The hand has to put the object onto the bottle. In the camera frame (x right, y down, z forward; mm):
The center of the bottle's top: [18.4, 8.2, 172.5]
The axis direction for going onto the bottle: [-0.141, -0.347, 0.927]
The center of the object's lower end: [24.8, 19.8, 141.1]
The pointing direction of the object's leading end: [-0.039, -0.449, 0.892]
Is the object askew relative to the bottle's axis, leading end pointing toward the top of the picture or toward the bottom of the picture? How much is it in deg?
Up, 6°
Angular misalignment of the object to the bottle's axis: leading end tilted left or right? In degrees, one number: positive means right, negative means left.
6
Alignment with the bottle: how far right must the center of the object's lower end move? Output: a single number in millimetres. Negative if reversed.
-2
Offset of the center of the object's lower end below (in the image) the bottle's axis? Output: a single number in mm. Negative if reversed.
0
